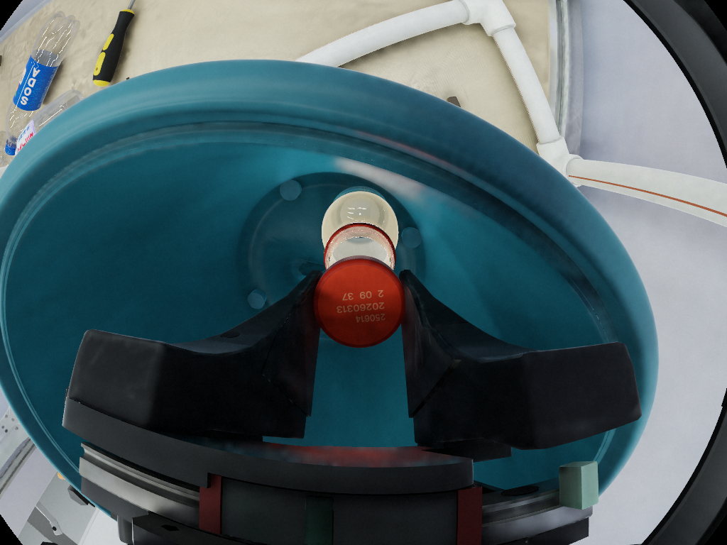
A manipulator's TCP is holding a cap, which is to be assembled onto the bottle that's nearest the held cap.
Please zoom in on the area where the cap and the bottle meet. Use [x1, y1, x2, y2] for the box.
[280, 200, 480, 400]
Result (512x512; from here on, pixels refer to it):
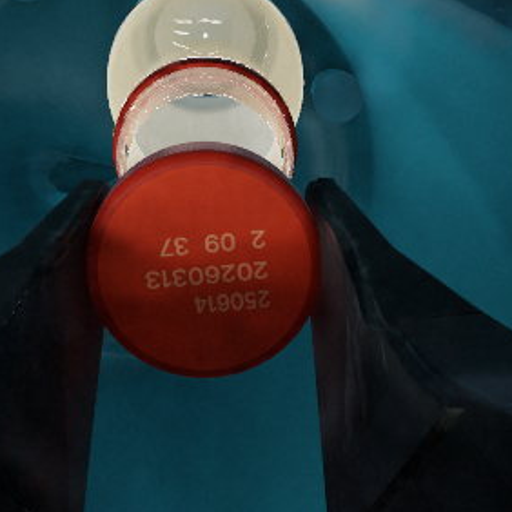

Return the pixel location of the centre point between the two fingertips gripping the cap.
(207, 170)

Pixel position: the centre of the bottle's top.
(204, 169)

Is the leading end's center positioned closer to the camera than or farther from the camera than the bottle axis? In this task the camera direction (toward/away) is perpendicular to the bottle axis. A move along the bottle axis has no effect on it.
farther

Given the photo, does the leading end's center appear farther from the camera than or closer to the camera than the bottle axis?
farther

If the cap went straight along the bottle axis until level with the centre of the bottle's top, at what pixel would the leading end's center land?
(204, 196)

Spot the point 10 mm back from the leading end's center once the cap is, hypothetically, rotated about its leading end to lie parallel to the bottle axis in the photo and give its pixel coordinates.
(204, 280)

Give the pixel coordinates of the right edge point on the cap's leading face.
(316, 252)

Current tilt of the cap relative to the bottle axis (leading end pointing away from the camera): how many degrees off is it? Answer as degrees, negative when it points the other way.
12

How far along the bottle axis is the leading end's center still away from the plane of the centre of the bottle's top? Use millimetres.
26 mm

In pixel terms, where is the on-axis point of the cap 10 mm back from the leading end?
(204, 268)

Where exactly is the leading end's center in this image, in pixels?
(204, 253)
